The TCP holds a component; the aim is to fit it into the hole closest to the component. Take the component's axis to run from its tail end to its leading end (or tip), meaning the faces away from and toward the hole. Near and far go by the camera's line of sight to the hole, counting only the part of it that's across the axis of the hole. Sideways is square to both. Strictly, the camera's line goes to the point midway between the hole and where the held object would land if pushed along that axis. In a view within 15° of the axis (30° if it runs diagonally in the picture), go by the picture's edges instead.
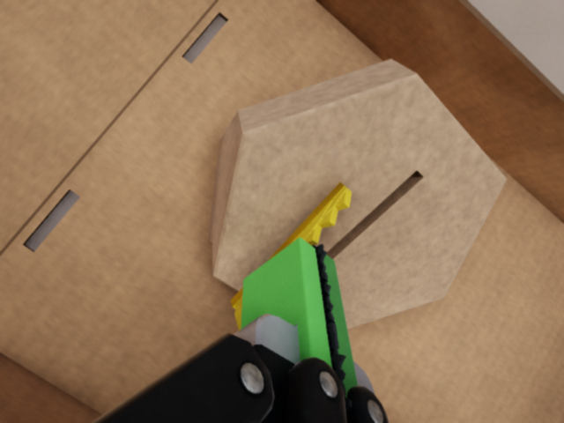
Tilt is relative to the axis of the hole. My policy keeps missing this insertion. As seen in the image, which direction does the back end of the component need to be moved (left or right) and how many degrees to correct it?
Left, 8 degrees

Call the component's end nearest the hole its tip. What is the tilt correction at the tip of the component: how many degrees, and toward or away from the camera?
4° toward the camera

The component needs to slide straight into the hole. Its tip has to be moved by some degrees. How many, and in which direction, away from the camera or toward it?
4 degrees, toward the camera.

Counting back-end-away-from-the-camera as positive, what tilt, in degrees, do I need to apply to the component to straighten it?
4 degrees

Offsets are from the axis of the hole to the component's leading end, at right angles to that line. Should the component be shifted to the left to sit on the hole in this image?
No

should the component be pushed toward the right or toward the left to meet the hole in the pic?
toward the right
